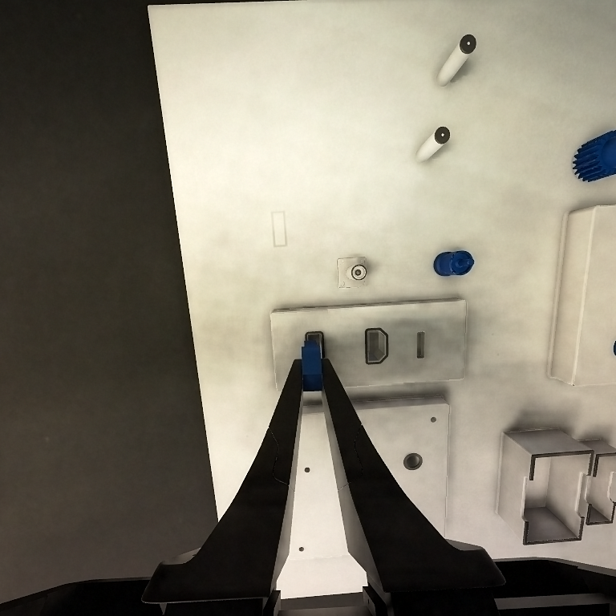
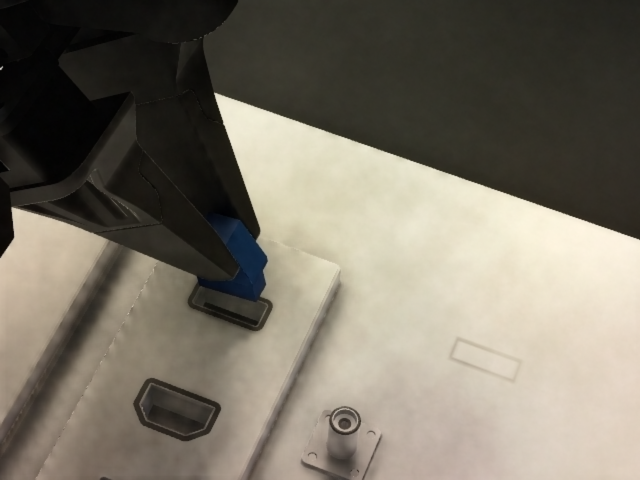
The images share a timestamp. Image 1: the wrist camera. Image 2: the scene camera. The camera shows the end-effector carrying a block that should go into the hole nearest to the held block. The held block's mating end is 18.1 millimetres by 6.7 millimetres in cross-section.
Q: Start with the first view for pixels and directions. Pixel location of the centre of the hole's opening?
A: [315, 350]

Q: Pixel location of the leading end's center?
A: [310, 354]

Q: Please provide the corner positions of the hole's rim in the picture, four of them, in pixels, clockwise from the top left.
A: [307, 334], [320, 333], [322, 365], [309, 366]

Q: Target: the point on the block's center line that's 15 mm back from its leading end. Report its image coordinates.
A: [311, 369]

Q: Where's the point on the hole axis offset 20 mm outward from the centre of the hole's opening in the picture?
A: [317, 363]

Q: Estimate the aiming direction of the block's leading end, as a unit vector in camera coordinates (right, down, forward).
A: [-0.03, -0.32, 0.95]

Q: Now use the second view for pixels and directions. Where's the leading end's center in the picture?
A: [232, 285]

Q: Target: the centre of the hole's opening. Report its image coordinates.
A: [230, 303]

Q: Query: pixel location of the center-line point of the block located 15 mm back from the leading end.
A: [223, 252]

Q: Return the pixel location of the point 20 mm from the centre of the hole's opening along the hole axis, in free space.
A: [229, 265]

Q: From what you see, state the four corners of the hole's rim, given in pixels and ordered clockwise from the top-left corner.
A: [204, 281], [267, 305], [256, 326], [193, 302]

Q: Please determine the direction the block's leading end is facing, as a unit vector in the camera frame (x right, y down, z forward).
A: [0.12, 0.62, 0.78]

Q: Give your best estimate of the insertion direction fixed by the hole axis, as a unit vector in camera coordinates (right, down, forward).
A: [-0.05, 0.56, 0.83]

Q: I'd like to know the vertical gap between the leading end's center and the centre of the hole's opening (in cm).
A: 0.52

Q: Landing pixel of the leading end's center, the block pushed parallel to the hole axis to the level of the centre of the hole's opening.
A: [232, 294]

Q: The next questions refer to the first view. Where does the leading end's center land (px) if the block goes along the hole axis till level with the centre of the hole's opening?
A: [310, 351]

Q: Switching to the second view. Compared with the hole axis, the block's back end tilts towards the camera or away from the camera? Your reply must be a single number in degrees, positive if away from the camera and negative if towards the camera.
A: 5

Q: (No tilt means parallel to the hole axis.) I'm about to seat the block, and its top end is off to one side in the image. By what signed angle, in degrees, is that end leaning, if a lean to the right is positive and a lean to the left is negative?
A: -9°

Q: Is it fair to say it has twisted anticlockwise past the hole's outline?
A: No

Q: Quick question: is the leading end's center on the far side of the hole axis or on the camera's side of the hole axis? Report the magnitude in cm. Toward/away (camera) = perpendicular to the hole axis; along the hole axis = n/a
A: 0.30 cm to the far side

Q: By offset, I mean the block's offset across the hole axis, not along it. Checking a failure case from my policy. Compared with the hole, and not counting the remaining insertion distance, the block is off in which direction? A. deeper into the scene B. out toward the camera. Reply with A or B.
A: A

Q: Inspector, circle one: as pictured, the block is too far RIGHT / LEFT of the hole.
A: Right

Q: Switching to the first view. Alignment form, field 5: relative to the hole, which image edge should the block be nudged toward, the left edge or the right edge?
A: Right edge
